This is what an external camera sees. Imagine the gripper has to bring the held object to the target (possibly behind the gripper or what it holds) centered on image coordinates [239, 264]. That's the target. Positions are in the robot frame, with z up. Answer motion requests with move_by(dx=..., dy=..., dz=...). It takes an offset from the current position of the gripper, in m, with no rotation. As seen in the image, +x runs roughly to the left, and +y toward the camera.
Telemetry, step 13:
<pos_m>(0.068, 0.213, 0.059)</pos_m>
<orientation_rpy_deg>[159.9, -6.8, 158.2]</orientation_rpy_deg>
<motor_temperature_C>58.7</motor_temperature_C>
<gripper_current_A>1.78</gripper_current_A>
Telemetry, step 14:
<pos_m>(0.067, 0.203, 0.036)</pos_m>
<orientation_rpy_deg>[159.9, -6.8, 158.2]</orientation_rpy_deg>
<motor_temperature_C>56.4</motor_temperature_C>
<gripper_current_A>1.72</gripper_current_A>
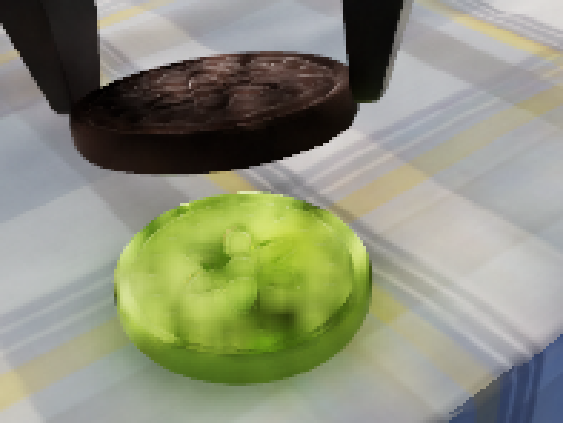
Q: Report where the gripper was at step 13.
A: (0.068, 0.213, 0.059)
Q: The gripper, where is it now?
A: (0.067, 0.203, 0.036)
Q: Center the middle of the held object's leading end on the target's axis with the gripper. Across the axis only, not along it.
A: move_by(dx=-0.003, dy=0.003, dz=0.000)
